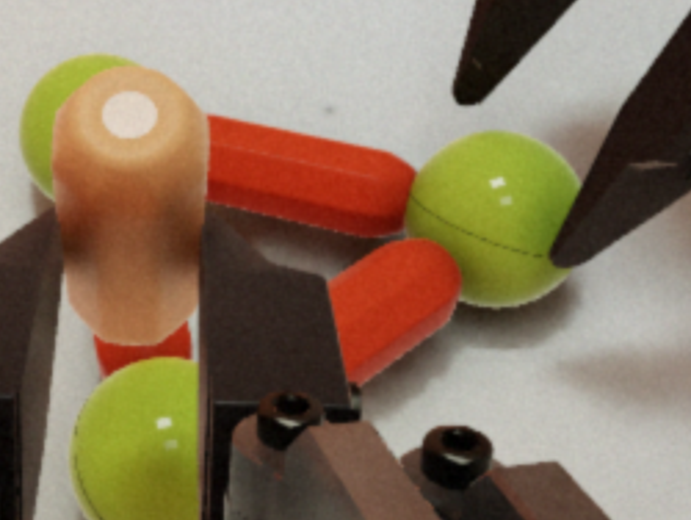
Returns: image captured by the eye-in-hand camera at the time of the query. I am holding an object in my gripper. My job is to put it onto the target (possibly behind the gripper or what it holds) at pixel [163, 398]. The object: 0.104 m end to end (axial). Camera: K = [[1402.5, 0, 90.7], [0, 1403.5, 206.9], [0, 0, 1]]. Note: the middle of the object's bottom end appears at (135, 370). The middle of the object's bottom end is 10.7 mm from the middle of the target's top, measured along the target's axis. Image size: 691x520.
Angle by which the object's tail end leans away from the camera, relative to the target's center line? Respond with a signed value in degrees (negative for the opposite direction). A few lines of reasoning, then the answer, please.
Bottom at (135, 370)
50 mm back along its center line: (131, 227)
If it were straight, that would be at (112, 138)
The difference has a component of 78.0 px toward the camera
At about 5.46 px/mm, that's 78.0 / 5.46 = 14.3 mm
Its tail end leans asin(14.3 / 50) = 17° that way, so its bottom points away from the camera
So: -17
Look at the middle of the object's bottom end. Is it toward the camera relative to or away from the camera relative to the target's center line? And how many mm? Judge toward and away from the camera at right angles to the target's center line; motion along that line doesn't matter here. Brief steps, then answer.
Bottom at (135, 370), target at (163, 398)
Gap along the axis ≈ 10.7 mm
Pushed straight on, it lands at (139, 410)
Its miss has a component of 9.8 px toward the camera
Scale that way ≈ 4.99 px/mm
Offset = 9.8 / 4.99 = 2.0 mm
So: toward, 2.0 mm
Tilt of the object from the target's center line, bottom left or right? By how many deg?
left, 2°
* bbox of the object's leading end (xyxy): [43, 285, 228, 459]
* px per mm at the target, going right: 6.1
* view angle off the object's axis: 21°
